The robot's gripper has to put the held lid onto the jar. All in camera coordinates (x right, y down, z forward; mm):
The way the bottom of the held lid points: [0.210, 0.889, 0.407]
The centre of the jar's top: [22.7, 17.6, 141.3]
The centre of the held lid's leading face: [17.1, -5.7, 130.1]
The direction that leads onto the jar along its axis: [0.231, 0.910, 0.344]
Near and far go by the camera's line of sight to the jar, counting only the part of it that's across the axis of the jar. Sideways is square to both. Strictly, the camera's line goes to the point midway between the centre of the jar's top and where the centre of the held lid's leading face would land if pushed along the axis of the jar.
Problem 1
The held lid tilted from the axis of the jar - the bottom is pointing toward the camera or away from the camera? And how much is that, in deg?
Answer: 4 degrees away
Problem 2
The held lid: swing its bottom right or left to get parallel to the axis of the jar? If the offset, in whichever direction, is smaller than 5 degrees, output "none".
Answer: none
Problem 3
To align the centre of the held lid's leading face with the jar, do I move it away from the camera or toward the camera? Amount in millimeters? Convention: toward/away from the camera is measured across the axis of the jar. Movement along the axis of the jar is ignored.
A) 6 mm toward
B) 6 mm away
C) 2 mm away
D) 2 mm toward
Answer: C
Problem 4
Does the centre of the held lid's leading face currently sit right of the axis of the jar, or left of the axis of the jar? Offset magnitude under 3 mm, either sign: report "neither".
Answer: neither
